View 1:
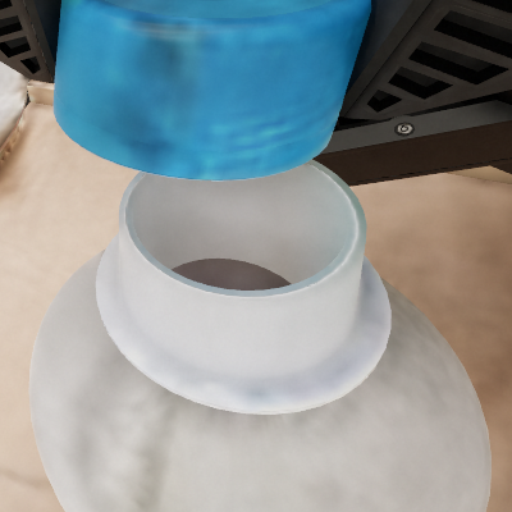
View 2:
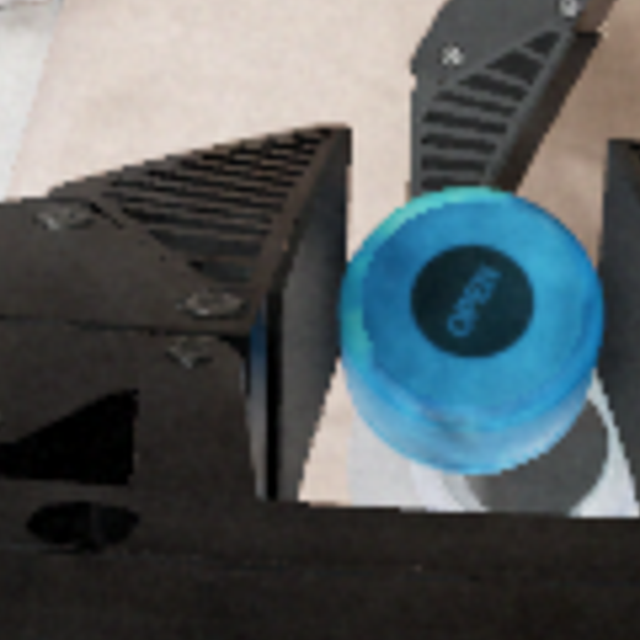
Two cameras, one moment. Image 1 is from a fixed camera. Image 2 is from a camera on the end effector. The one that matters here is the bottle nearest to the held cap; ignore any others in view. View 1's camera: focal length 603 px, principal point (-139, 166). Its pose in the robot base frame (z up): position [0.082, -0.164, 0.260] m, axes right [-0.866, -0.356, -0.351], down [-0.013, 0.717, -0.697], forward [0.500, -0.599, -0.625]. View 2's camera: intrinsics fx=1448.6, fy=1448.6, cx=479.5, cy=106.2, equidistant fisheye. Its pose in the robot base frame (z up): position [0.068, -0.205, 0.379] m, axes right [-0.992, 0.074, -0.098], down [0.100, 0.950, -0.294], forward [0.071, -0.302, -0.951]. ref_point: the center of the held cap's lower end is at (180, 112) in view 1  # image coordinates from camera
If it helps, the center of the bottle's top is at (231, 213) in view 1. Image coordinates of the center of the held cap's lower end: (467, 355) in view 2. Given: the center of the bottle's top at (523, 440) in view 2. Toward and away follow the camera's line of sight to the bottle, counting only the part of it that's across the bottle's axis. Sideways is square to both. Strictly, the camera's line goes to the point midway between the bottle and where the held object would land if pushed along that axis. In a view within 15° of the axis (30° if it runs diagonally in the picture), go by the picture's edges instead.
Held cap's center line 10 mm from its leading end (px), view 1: (194, 37)
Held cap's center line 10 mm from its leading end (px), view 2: (470, 324)
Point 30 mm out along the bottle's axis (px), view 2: (504, 421)
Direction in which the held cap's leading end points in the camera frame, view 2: [-0.04, 0.52, 0.85]
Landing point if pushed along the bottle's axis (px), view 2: (473, 362)
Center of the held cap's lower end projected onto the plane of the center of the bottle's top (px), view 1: (181, 150)

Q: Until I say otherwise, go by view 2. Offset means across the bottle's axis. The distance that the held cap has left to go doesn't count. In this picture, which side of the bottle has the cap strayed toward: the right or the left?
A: It has strayed toward the left.

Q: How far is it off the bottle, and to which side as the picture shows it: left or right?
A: 6 mm to the left

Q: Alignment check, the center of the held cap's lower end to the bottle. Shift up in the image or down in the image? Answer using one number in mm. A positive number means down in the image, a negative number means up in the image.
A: 10

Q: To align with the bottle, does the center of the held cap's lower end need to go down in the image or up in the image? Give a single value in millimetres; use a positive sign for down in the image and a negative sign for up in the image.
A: 10

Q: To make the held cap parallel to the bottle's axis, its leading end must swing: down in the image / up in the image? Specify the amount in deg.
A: 14° up

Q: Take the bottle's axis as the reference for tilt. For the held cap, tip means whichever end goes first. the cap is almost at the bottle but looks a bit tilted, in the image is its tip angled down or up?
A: its tip is angled down.

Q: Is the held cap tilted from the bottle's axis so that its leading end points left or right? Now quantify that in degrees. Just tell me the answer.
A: 8° left

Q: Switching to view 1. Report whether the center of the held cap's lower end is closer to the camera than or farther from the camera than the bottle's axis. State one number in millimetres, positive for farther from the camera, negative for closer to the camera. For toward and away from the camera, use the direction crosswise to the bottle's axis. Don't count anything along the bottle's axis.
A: 11

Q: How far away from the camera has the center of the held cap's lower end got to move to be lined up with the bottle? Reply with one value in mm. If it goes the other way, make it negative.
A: -11

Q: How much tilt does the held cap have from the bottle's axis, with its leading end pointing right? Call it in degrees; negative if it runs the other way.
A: -9

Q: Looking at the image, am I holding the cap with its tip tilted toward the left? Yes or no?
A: Yes
